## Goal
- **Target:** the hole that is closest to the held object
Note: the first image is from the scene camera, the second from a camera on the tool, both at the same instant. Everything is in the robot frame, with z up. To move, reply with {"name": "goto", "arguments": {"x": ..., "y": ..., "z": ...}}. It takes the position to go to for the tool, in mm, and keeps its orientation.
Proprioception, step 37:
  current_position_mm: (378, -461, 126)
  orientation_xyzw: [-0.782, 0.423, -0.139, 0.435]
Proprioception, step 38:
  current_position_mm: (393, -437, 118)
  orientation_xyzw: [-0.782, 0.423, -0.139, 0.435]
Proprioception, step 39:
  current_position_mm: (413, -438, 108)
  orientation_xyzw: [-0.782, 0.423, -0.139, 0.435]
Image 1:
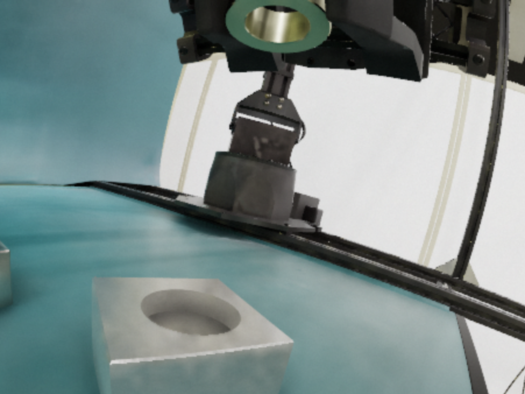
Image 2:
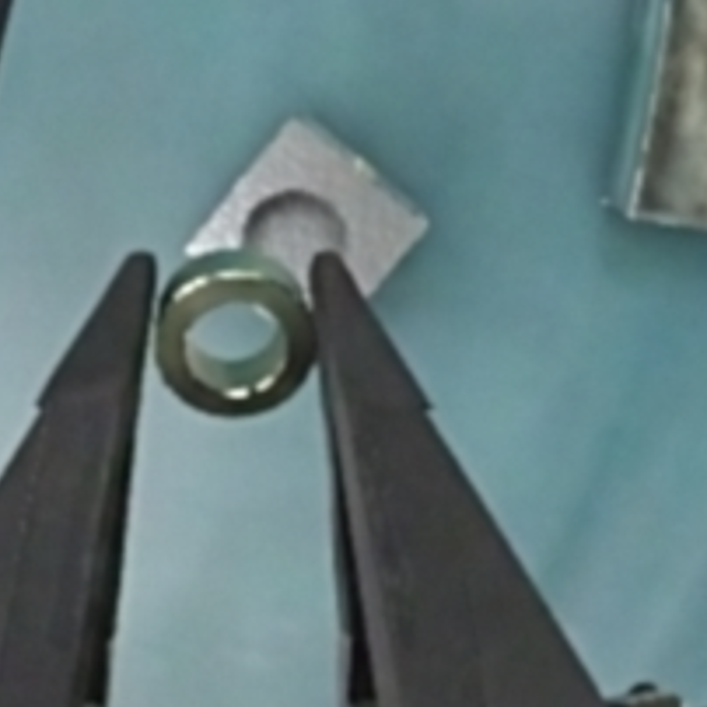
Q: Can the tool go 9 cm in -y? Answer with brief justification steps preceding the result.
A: Now at (413, -438, 108)
Move by (0, -90, 0)
x: 413 + 0 = 413
y: -438 - 90 = -528
z: 108 + 0 = 108
Final answer: {"name": "goto", "arguments": {"x": 413, "y": -528, "z": 108}}
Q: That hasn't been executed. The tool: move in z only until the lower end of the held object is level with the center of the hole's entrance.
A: {"name": "goto", "arguments": {"x": 413, "y": -438, "z": 34}}
